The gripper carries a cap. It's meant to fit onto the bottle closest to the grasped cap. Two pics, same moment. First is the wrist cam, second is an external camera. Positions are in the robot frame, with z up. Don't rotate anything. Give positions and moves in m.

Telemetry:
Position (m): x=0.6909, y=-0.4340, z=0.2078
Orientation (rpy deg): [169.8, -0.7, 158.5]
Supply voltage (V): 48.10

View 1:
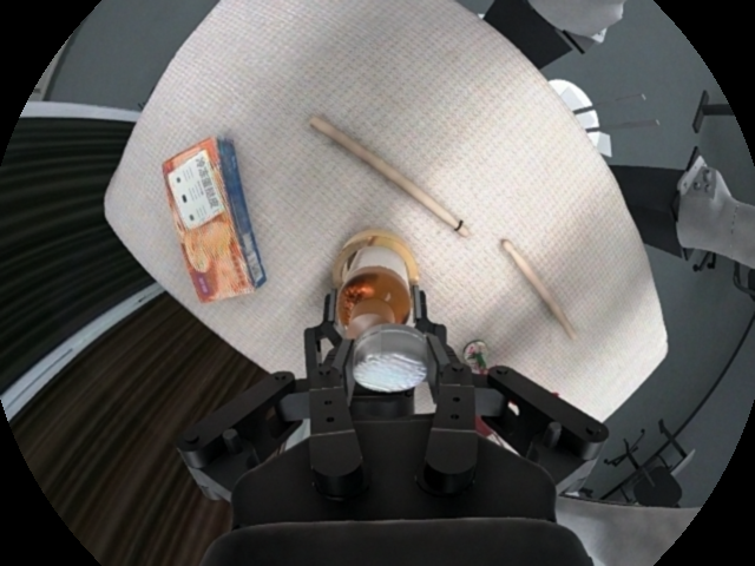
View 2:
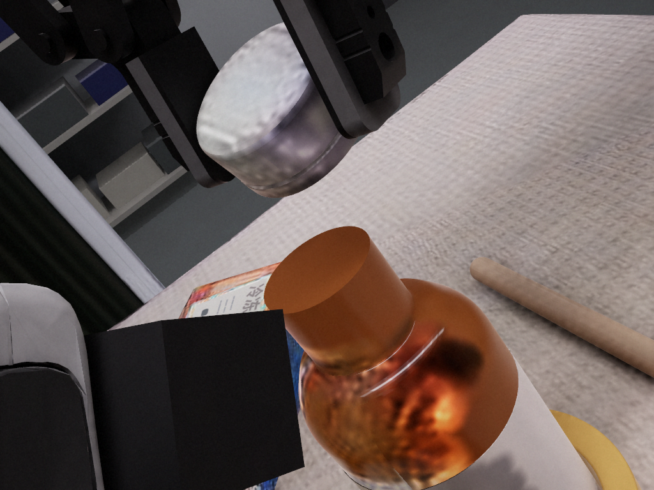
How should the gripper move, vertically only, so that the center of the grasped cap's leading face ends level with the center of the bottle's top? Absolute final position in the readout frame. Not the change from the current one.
x=0.6909, y=-0.4340, z=0.1738
